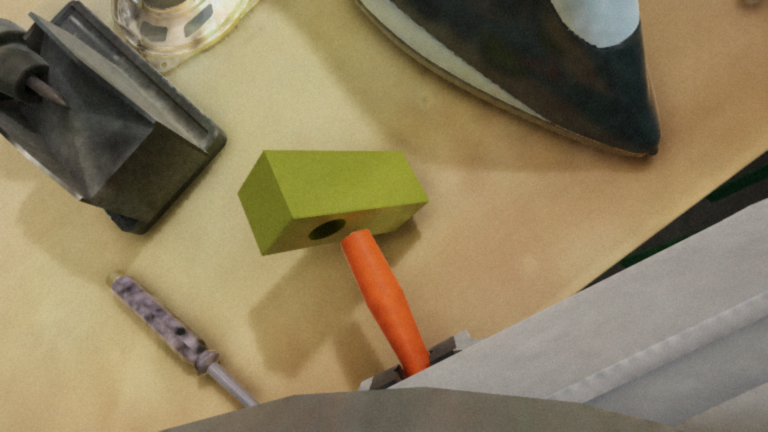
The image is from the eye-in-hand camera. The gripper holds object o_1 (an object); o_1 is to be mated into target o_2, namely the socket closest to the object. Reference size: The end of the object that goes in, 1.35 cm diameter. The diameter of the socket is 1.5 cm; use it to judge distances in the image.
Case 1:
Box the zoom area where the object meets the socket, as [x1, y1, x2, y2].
[260, 150, 450, 340]
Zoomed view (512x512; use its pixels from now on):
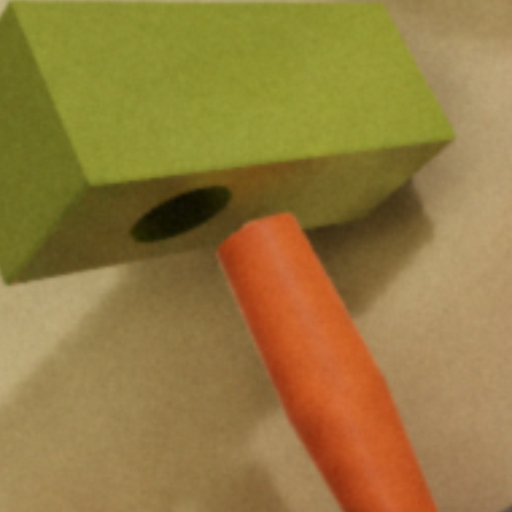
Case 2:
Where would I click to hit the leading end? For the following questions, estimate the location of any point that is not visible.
(248, 222)
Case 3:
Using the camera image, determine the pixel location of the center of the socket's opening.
(181, 214)
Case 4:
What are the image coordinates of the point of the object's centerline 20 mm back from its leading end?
(313, 352)
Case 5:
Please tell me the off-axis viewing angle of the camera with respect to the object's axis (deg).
76
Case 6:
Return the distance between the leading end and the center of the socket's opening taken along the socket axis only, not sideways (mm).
5
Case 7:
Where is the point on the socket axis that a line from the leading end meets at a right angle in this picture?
(194, 243)
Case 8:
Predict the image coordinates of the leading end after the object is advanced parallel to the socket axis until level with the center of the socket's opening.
(234, 193)
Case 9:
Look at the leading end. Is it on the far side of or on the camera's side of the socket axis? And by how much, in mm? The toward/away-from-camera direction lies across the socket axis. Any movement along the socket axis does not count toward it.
1 mm to the far side
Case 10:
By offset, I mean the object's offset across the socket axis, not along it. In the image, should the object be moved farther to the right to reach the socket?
No
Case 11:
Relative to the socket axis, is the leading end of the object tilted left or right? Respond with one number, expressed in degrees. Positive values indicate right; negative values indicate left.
-1
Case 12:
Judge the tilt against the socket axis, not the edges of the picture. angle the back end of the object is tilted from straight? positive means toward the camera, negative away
-3°
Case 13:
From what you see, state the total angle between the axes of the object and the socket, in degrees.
4
